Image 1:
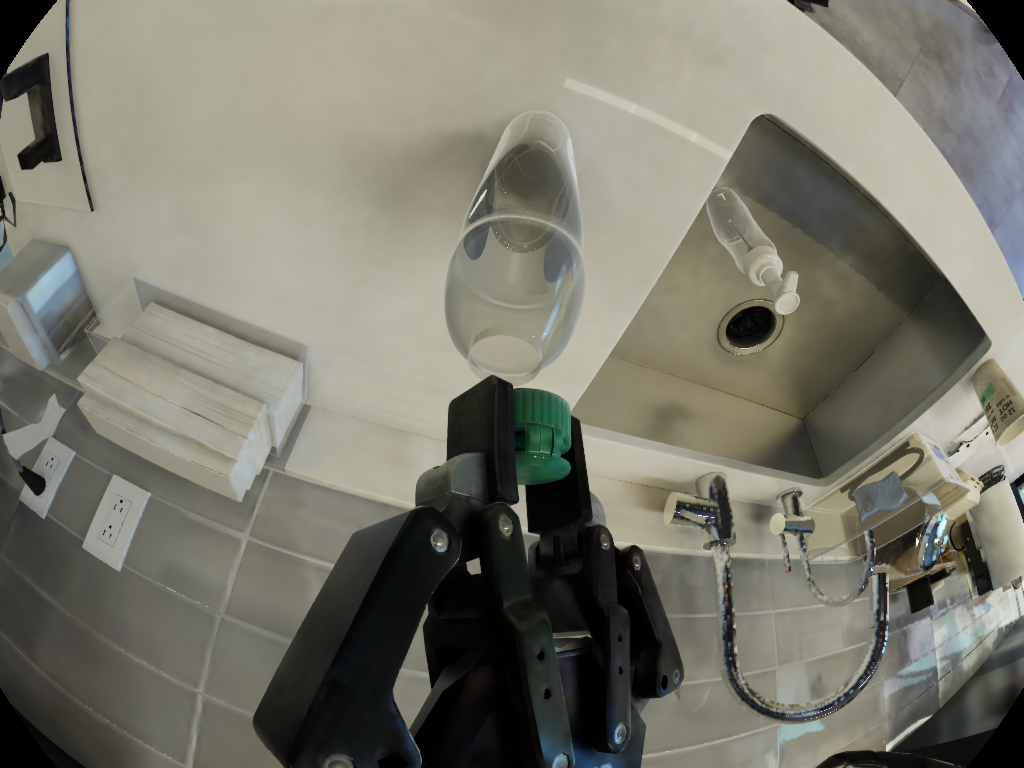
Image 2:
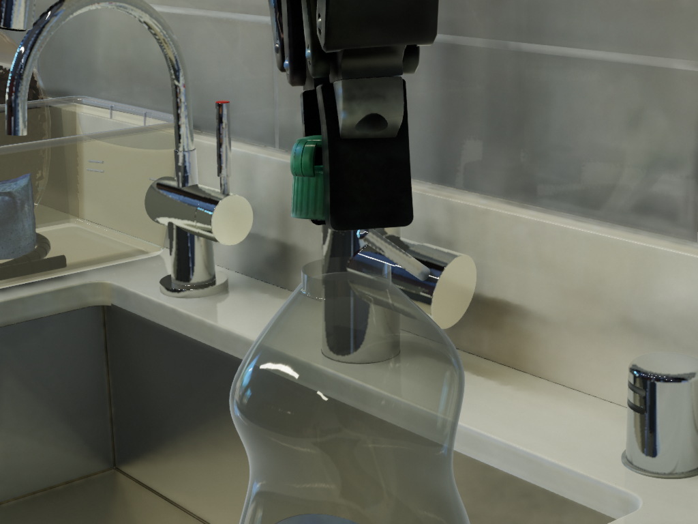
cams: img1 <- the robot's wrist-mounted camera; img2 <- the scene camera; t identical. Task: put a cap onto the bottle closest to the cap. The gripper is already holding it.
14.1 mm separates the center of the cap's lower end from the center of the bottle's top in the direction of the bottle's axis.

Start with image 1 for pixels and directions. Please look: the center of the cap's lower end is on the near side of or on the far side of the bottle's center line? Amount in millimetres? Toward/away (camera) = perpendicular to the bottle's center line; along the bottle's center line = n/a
10 mm to the far side
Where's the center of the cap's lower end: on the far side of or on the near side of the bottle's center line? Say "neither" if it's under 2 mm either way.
Far side
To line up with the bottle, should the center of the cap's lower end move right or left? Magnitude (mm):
8 mm left
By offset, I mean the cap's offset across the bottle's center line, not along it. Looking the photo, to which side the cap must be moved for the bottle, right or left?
Left
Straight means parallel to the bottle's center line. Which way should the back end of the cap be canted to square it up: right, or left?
It should be canted left.
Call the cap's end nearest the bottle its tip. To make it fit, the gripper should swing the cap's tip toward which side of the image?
Right
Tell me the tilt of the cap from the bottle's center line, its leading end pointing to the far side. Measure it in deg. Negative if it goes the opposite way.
-11
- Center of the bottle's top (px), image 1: [505, 353]
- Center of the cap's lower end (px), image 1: [523, 410]
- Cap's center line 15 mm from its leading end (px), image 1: [522, 454]
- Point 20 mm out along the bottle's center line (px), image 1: [498, 401]
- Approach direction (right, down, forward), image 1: [0.09, -0.75, 0.66]
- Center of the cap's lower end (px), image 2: [347, 219]
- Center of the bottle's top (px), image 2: [346, 284]
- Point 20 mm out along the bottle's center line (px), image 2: [344, 208]
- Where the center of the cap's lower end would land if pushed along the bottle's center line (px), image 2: [348, 270]
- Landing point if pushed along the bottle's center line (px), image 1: [526, 377]
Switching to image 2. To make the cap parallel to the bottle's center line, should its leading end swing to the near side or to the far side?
Far side
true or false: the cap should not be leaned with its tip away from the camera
false
